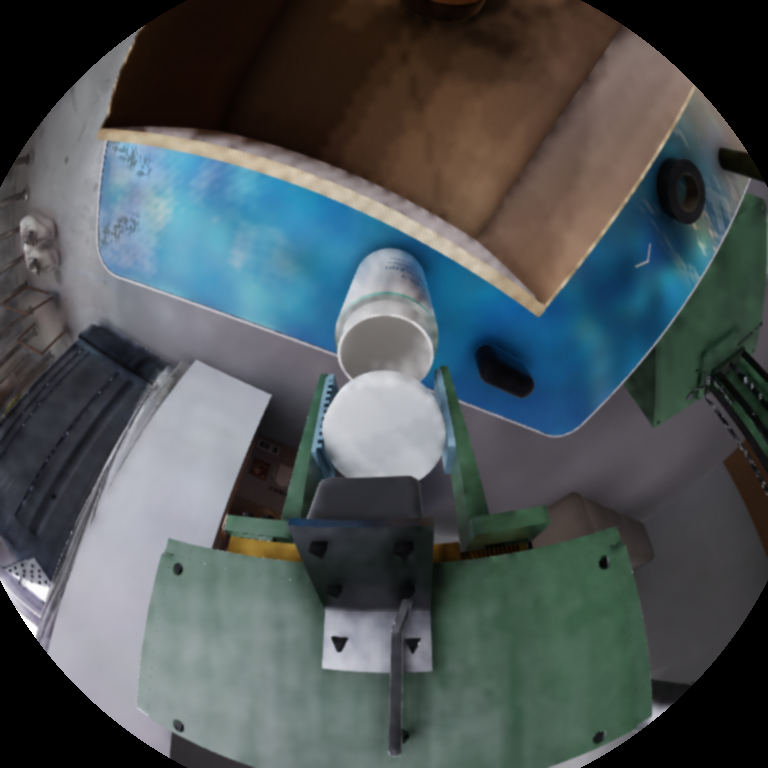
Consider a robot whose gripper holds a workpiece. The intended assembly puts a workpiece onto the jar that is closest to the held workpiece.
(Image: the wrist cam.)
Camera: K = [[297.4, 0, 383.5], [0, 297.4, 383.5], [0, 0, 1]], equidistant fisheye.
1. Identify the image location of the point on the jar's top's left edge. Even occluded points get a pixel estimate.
x=336, y=354
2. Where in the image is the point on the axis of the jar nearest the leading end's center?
x=383, y=383
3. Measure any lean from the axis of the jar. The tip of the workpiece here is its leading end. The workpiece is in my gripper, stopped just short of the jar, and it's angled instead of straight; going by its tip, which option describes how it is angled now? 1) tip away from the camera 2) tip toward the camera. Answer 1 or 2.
1
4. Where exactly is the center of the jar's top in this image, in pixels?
x=385, y=356
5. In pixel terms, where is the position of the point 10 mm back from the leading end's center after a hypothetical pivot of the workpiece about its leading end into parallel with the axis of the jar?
x=384, y=442
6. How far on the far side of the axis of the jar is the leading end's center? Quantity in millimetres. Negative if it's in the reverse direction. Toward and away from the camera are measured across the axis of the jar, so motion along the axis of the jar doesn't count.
23.9
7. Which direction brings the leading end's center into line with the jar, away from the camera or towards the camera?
towards
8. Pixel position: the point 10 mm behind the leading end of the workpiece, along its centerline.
x=383, y=434
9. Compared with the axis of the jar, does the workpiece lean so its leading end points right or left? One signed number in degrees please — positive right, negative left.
1
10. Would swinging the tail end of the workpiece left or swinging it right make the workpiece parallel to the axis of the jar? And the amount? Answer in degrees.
1° right
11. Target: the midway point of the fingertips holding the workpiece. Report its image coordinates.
x=385, y=388
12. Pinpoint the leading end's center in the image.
x=384, y=424
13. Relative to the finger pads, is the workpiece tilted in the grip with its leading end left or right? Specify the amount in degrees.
0°
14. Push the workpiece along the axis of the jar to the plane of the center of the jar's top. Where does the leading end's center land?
x=386, y=397
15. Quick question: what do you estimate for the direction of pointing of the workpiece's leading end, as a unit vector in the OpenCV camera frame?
[0.04, -0.26, 0.96]
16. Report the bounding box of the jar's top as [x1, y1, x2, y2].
[337, 313, 433, 393]
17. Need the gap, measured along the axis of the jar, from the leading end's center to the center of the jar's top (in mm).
18.6
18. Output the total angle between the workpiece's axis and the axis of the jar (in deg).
24
